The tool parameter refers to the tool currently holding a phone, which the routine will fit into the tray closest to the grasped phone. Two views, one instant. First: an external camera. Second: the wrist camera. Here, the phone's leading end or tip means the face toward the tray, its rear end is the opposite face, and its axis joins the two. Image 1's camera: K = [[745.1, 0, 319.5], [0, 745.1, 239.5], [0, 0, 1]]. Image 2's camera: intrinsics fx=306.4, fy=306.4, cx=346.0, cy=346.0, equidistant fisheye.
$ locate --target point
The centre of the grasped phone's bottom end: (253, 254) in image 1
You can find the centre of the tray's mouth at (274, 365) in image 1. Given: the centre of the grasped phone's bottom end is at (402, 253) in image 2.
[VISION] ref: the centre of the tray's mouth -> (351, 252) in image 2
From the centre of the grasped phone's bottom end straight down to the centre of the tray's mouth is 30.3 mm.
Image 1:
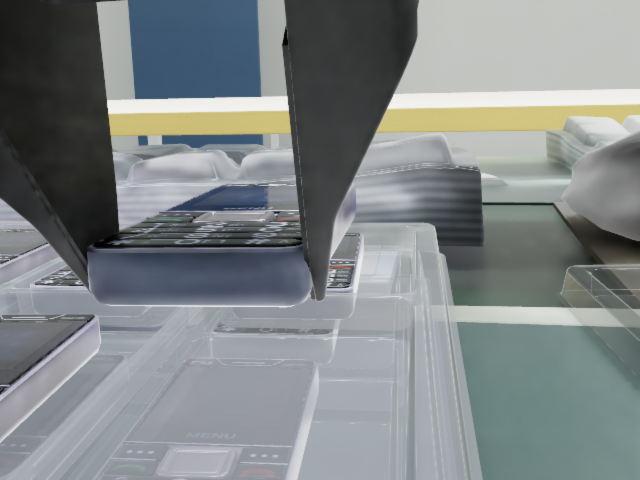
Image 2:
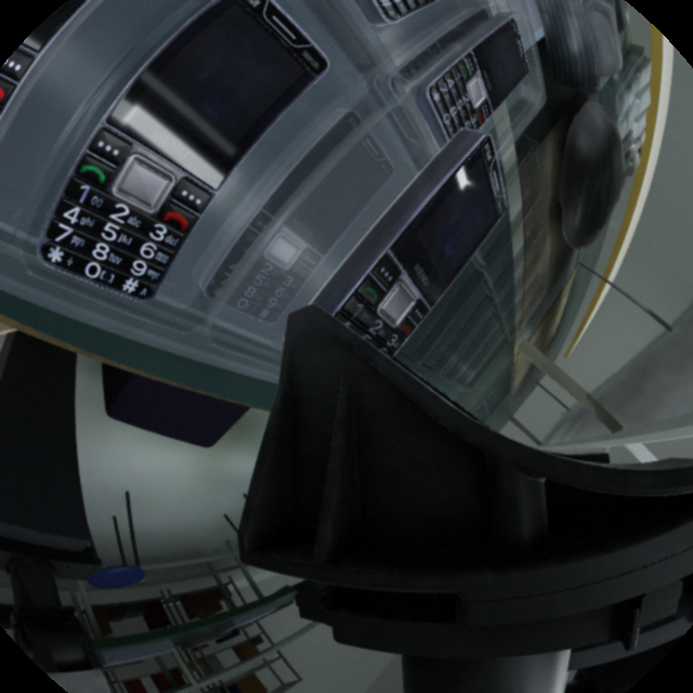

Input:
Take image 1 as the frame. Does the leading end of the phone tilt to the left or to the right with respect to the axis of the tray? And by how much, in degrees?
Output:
0°
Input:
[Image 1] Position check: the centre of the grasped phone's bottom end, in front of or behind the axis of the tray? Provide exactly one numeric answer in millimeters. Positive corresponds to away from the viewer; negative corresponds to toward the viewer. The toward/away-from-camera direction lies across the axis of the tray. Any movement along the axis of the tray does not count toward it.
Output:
11.9
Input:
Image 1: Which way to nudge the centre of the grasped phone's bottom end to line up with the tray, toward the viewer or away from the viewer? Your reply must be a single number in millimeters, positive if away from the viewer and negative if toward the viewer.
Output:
-11.9
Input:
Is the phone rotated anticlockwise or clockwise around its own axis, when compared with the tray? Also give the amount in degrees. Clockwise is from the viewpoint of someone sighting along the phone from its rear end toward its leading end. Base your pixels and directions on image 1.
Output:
1° clockwise
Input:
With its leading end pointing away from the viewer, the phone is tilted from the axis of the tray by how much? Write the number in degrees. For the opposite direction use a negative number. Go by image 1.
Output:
-1
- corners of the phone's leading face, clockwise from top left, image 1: (89, 309), (224, 222), (354, 221), (303, 311)
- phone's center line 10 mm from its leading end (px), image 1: (251, 221)
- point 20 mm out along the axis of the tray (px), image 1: (272, 299)
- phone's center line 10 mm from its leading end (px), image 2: (419, 262)
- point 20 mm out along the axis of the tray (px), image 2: (377, 269)
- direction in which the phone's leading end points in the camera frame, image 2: [-0.59, -0.56, 0.58]
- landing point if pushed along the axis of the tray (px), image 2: (357, 228)
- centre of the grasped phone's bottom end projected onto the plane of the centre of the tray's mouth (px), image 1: (257, 351)
